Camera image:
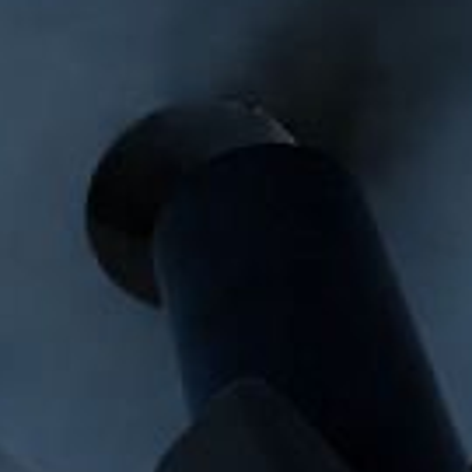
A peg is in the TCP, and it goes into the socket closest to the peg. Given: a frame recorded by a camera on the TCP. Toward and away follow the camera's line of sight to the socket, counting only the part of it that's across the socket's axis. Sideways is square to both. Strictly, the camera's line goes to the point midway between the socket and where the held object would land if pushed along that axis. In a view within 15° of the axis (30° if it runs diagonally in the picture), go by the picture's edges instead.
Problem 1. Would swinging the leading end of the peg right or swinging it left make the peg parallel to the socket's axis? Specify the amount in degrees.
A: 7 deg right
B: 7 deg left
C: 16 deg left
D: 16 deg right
B

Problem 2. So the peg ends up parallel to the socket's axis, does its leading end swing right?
No

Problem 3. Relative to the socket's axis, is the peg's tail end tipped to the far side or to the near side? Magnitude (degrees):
7 deg to the far side
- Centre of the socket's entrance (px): (199, 207)
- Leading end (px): (261, 234)
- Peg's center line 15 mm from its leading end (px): (298, 358)
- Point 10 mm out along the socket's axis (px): (227, 262)
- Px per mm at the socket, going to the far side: 12.0
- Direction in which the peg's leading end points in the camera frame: [-0.08, -0.56, 0.82]
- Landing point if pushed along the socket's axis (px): (236, 191)
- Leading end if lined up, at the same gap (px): (221, 251)
